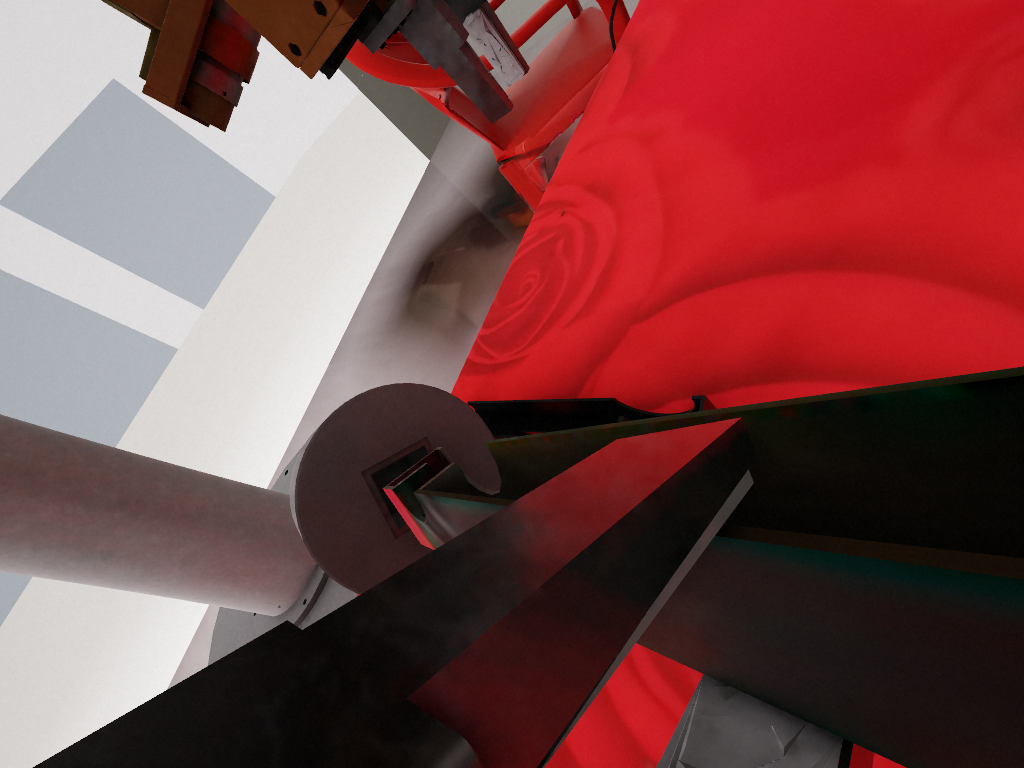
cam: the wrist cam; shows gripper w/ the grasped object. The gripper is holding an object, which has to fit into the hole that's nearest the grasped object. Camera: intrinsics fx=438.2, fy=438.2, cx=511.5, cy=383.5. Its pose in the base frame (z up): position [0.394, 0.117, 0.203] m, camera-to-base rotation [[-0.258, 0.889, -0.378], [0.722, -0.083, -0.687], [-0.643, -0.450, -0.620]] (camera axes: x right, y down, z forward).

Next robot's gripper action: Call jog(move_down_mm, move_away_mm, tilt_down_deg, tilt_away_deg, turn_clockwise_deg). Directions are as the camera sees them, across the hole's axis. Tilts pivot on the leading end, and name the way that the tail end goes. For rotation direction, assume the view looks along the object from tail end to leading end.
jog(-2.6, 1.5, -1, -1, 7)
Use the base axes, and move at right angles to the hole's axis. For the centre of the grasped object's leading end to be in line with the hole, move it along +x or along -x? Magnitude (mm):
-x, 2.9 mm
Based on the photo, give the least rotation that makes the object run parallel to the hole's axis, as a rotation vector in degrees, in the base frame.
[1, 0, 0]
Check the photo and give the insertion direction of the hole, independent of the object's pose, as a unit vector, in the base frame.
[-0.04, -0.95, -0.31]
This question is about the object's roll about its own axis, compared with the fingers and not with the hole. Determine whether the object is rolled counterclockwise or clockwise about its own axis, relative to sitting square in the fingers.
Counterclockwise
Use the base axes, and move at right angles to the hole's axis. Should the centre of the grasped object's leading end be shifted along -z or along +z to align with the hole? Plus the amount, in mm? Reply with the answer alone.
-z, 0.8 mm
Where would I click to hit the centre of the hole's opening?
[411, 485]
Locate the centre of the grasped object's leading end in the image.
[429, 494]
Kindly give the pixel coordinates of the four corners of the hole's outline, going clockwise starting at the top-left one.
[370, 474], [424, 445], [450, 496], [398, 529]
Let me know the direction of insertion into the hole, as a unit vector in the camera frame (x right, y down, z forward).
[-0.47, 0.18, 0.86]
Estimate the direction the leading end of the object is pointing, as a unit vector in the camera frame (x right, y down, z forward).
[-0.49, 0.17, 0.86]
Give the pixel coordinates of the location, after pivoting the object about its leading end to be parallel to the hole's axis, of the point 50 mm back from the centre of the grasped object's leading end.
[489, 500]
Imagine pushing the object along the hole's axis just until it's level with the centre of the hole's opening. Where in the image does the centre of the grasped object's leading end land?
[407, 492]
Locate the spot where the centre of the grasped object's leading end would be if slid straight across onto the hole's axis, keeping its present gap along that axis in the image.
[434, 487]
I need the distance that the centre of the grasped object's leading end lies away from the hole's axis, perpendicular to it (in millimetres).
3.0 mm
